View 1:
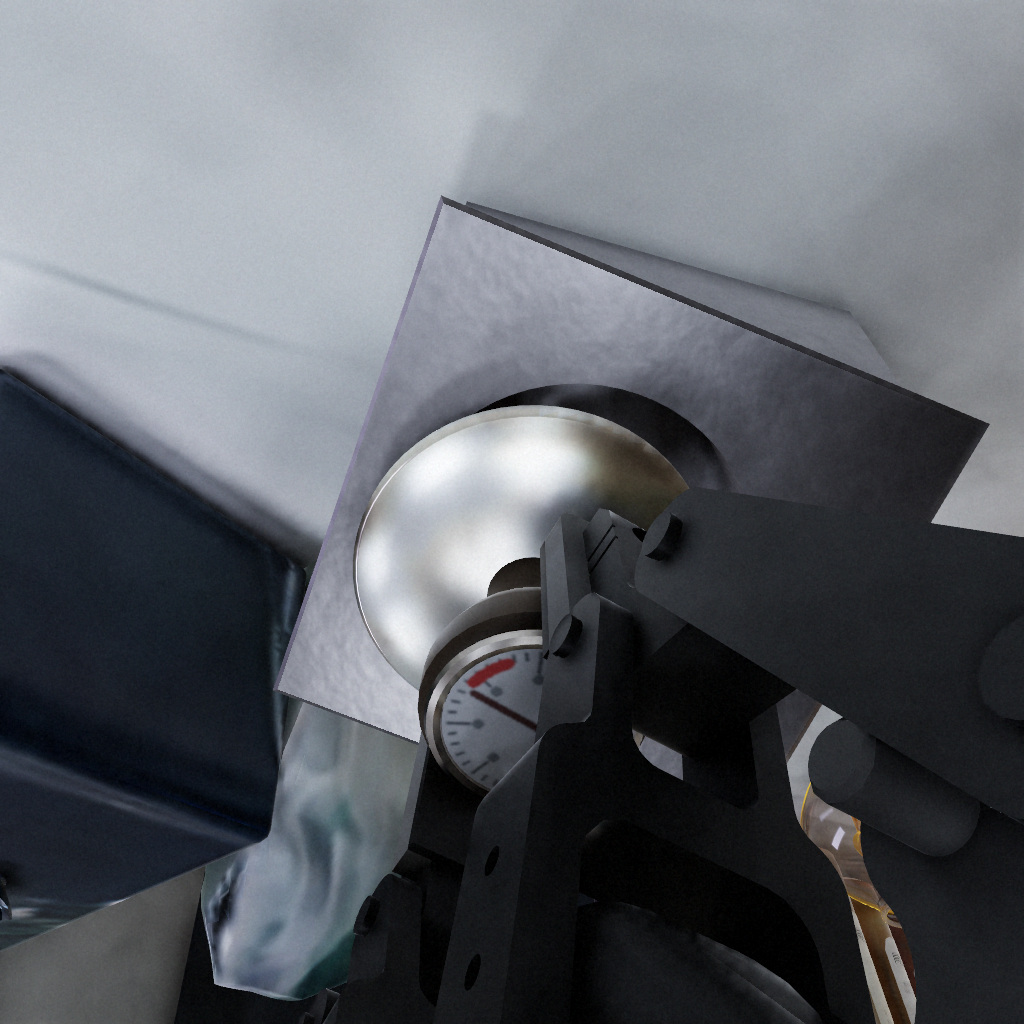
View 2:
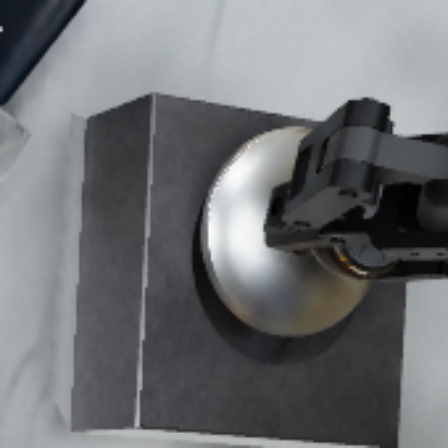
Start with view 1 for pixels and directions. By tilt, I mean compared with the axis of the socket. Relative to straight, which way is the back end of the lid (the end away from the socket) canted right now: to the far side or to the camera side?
Far side
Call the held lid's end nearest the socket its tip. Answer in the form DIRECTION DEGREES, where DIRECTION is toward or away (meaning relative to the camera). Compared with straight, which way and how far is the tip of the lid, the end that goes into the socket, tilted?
toward 6
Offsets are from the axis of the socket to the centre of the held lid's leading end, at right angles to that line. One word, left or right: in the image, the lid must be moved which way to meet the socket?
right
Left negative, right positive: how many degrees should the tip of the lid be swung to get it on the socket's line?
3°
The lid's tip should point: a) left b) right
b
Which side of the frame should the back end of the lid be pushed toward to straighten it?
Left
